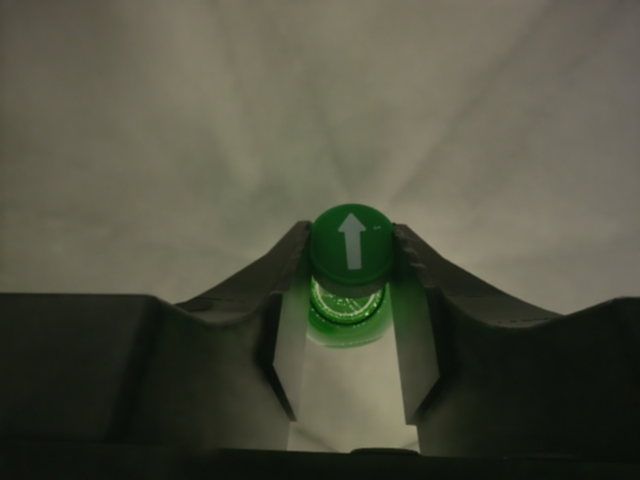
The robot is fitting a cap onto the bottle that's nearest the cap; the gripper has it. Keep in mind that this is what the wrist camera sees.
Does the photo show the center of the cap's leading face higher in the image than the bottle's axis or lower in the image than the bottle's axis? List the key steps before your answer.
Lower end at [351, 257], bottle at [346, 284]
Gap along the axis ≈ 8.5 mm
Pushed straight on, it lands at [351, 260]
Its miss has a component of 24.0 px toward the top of the picture
Scale that way ≈ 2.77 px/mm
Offset = 24.0 / 2.77 = 8.7 mm
=> Higher
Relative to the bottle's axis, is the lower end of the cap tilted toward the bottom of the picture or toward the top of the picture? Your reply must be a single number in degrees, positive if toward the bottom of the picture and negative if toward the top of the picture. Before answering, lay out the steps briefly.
Lower end at [351, 257]
10 mm back along its center line: [352, 244]
If it were straight, that would be at [352, 254]
The difference has a component of 9.9 px toward the top of the picture
At about 3.1 px/mm, that's 9.9 / 3.1 = 3.2 mm
Its back end leans asin(3.2 / 10) = 19° that way, so its lower end points toward the bottom of the picture
=> 19
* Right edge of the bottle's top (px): [381, 284]
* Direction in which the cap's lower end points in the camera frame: [0.04, 0.46, 0.89]
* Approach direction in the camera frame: [0.05, 0.15, 0.99]
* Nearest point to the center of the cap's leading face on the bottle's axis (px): [346, 283]
